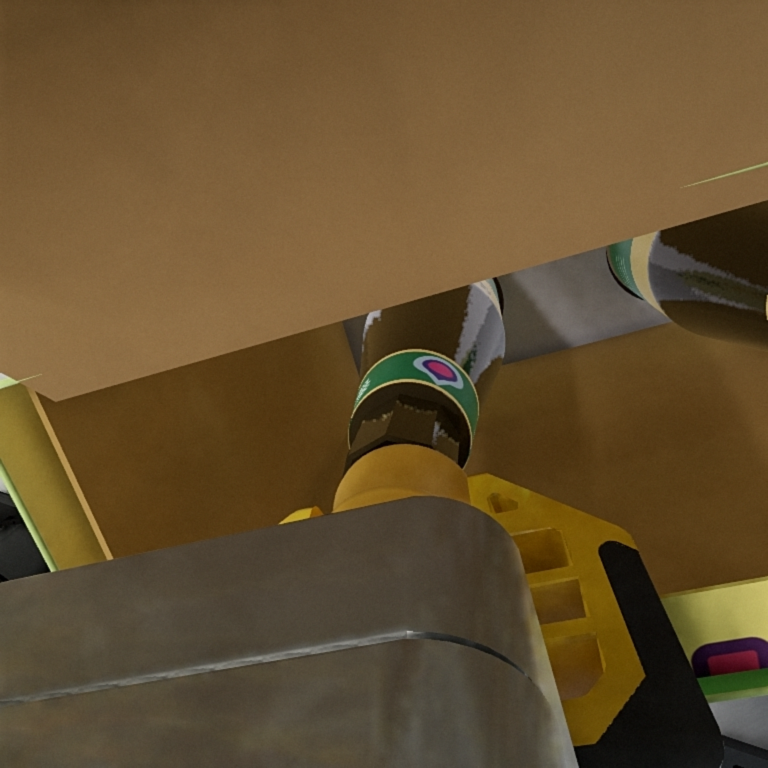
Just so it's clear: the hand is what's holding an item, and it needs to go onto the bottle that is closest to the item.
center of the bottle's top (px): [396, 490]
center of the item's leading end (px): [407, 510]
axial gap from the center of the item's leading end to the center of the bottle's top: 2 mm
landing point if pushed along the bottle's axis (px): [407, 506]

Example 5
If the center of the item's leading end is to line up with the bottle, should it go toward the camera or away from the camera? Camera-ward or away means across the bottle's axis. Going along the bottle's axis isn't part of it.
toward

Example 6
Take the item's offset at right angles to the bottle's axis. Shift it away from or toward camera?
Toward
